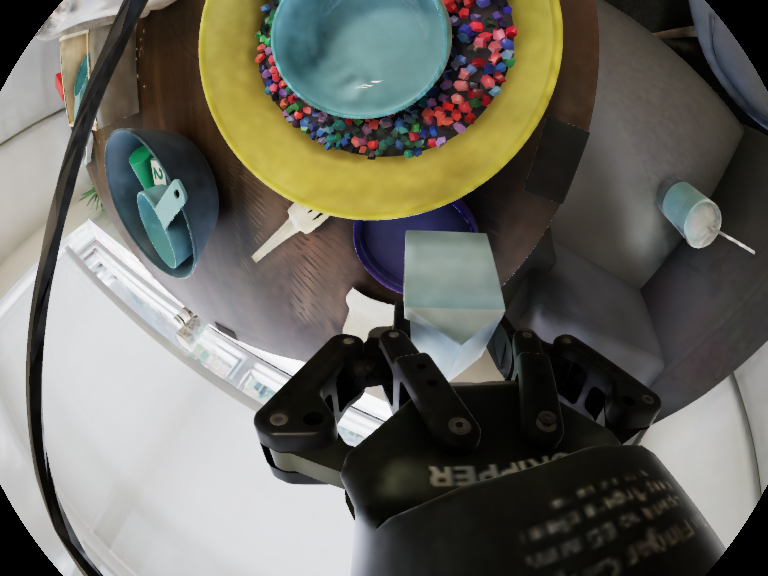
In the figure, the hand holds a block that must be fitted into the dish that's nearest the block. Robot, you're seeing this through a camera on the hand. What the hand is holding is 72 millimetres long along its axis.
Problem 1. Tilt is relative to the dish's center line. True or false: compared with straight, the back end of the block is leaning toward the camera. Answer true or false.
false
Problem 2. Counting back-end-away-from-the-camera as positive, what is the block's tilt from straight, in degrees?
5.6 degrees
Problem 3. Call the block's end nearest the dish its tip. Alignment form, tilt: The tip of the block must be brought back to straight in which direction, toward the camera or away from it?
The tip must be brought back 5.6° away from the camera.
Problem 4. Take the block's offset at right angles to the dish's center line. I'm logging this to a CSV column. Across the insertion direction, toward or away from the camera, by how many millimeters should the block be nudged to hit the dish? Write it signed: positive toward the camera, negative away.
-11.2
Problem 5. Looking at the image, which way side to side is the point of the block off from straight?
Left
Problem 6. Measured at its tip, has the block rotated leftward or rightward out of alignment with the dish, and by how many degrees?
Leftward, 17.8°
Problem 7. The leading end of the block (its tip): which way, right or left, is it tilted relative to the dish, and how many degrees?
Left, 17.8°
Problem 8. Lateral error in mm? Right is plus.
21.4 mm
